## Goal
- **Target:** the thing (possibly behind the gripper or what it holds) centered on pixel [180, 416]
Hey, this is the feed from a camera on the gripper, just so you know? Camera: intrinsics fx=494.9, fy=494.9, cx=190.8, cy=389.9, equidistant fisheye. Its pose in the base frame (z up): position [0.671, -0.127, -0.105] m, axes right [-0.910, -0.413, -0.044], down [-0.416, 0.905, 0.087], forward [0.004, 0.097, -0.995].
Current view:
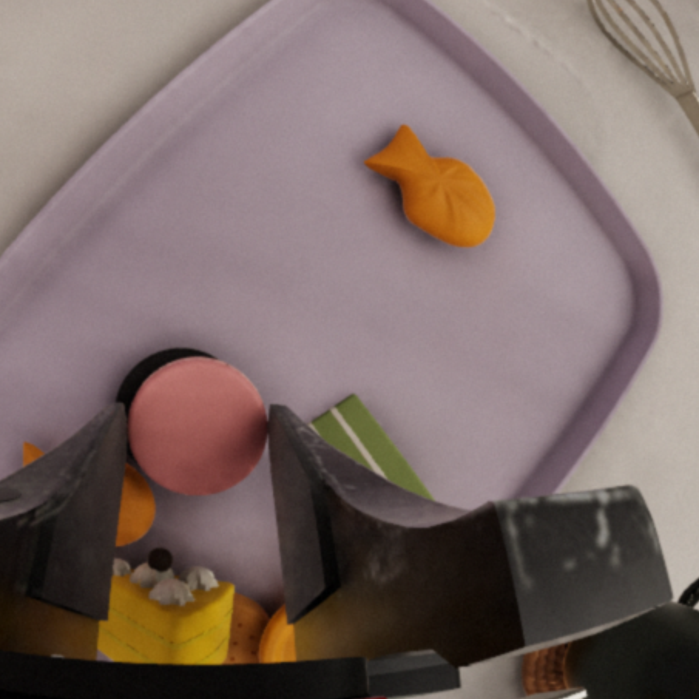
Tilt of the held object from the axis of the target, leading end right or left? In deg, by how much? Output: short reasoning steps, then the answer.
Leading end at [197, 422]
10 mm back along its center line: [197, 431]
If it were straight, that would be at [197, 427]
The difference has a component of 0.3 px right
At about 3.21 px/mm, that's 0.3 / 3.21 = 0.1 mm
Its rear end leans asin(0.1 / 10) = 1° that way, so its leading end points left
Final answer: 1° left
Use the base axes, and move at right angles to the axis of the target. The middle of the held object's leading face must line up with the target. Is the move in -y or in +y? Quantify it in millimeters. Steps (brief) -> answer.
Move right ≈ -6.2 mm, along [-0.91, -0.41, 0.00]
Move down in the image ≈ -1.2 mm, along [-0.41, 0.91, 0.00]
y: -6.2 × -0.41 + -1.2 × 0.91 = 1.4 mm
Final answer: 1.4 mm +y
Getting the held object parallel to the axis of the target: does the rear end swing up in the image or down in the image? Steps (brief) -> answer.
Leading end at [197, 422]
10 mm back along its center line: [197, 431]
If it were straight, that would be at [197, 427]
The difference has a component of 3.5 px down in the image
At about 3.16 px/mm, that's 3.5 / 3.16 = 1.1 mm
Its rear end leans asin(1.1 / 10) = 6° that way, so its leading end points up in the image
Final answer: up
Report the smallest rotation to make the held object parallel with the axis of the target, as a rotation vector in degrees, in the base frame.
[6, 3, 0]
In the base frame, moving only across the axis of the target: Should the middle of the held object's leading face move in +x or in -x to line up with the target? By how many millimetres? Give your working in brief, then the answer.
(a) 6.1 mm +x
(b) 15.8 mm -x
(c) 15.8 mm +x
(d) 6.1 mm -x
Move right ≈ -6.2 mm, along [-0.91, -0.41, 0.00]
Move down in the image ≈ -1.2 mm, along [-0.41, 0.91, 0.00]
x: -6.2 × -0.91 + -1.2 × -0.41 = 6.1 mm
Final answer: a
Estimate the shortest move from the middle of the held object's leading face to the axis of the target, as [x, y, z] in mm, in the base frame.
[6.1, 1.5, 0.0]
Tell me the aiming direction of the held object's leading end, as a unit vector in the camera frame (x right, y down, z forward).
[0.03, -0.20, 0.98]
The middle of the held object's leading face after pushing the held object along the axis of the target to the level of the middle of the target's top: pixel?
[198, 420]
